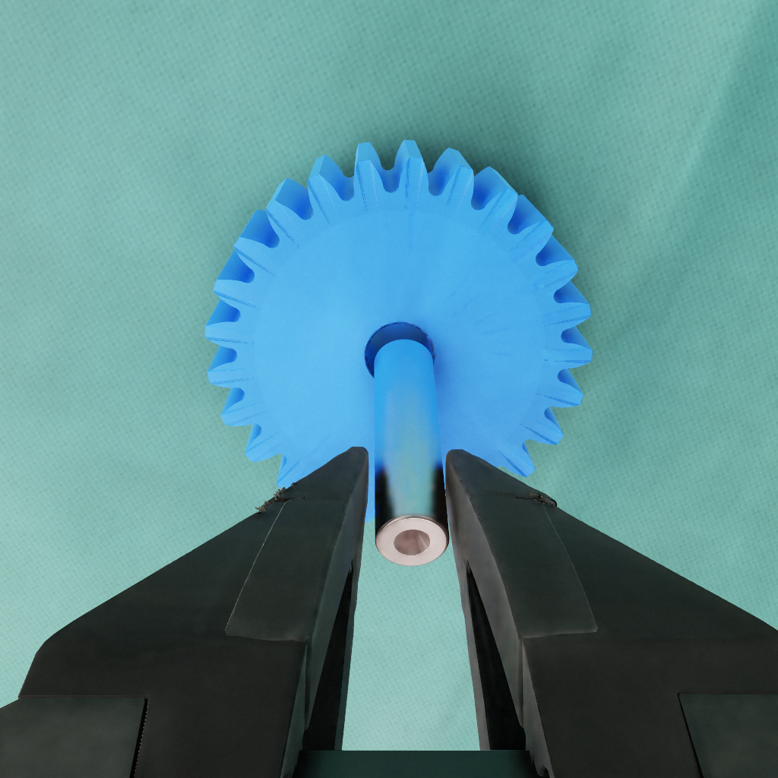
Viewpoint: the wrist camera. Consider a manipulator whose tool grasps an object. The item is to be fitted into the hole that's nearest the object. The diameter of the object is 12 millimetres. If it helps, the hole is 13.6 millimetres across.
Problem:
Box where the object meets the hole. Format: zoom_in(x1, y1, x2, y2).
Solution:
zoom_in(250, 280, 470, 500)
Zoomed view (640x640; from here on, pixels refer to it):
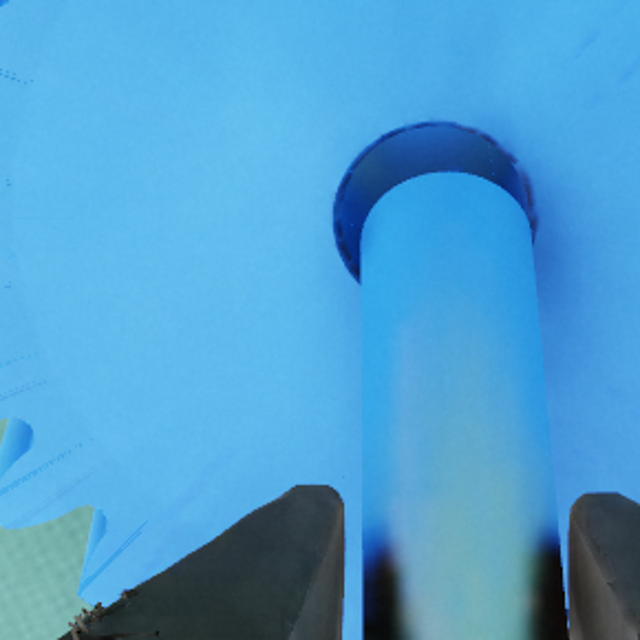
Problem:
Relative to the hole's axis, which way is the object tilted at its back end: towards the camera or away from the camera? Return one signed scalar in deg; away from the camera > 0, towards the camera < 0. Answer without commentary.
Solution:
15
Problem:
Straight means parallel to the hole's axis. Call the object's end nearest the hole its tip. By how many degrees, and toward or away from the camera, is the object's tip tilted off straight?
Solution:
15 degrees, toward the camera.
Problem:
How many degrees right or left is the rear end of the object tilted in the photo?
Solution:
2° left.
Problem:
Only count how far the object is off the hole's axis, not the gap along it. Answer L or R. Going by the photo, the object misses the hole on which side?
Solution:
R
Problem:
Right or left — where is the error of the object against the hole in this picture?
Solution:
Right
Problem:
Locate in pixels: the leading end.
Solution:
(445, 238)
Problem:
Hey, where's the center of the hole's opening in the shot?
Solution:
(435, 219)
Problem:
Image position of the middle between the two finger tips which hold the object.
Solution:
(457, 536)
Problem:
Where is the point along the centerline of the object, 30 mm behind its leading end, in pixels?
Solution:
(459, 523)
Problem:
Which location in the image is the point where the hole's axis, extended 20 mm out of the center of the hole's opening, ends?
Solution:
(445, 322)
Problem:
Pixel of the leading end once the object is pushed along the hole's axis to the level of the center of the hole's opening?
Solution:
(443, 219)
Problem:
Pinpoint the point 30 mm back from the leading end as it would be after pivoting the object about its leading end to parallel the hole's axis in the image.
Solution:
(464, 410)
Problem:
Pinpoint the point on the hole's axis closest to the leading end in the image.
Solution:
(437, 238)
